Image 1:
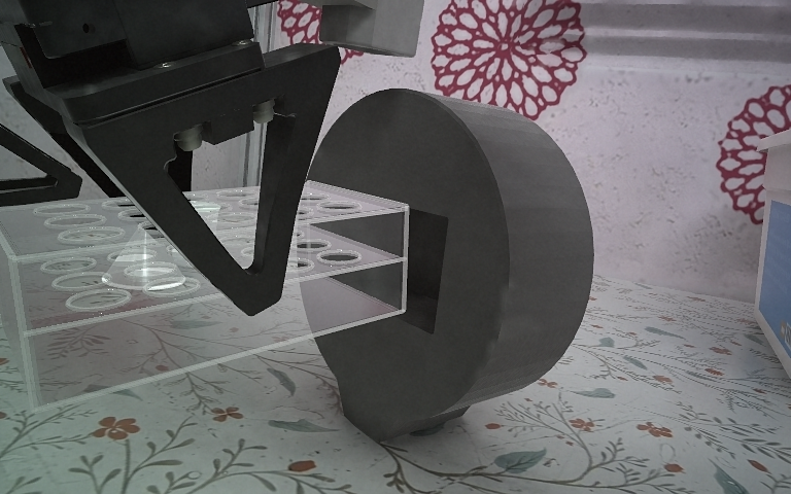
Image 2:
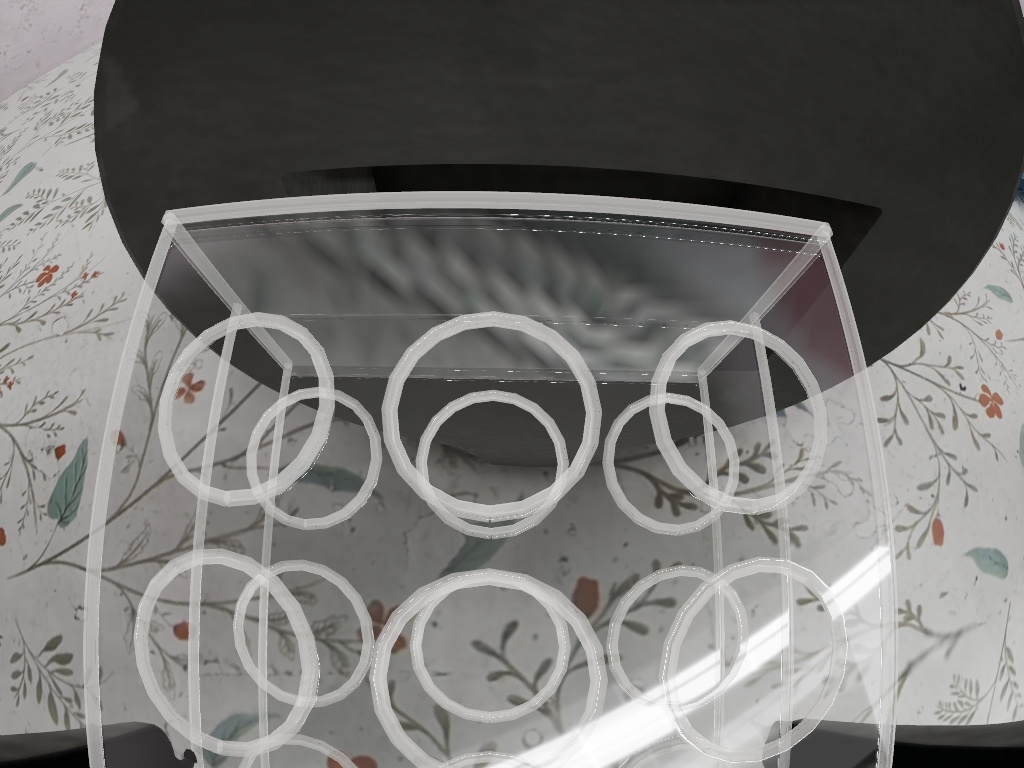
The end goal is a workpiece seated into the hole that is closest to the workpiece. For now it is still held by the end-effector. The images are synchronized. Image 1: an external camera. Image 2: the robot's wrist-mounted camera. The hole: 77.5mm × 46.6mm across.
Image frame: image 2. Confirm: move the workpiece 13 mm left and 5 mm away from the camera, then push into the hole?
Not yet. That move goes the wrong way. Tilt the workpiece's back end 6.3 degrees toward the camera, pivoting on its leading end. Shift the workpiece 13 mm right and 5 mm away from the camera. Then push it straight in.
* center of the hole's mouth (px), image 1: x=379, y=255
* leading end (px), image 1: x=353, y=240
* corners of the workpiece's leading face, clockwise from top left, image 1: x=308, y=179, x=410, y=204, x=406, y=313, x=309, y=268
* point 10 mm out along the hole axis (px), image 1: x=360, y=256
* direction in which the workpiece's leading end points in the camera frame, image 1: [0.78, -0.14, 0.61]
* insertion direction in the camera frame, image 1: [0.77, -0.03, 0.64]
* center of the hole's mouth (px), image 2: x=587, y=291
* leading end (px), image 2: x=495, y=300
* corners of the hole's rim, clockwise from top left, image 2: x=279, y=173, x=885, y=209, x=757, y=371, x=358, y=366
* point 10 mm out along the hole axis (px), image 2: x=592, y=350
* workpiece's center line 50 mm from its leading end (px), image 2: x=489, y=699
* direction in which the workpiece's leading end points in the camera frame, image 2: [0.01, -0.94, 0.35]
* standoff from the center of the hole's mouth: 5 mm
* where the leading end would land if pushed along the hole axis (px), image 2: x=495, y=273
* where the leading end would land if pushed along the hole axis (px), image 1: x=361, y=240
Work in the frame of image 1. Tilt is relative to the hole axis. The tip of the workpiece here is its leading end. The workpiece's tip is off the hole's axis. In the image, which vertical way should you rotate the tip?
Down
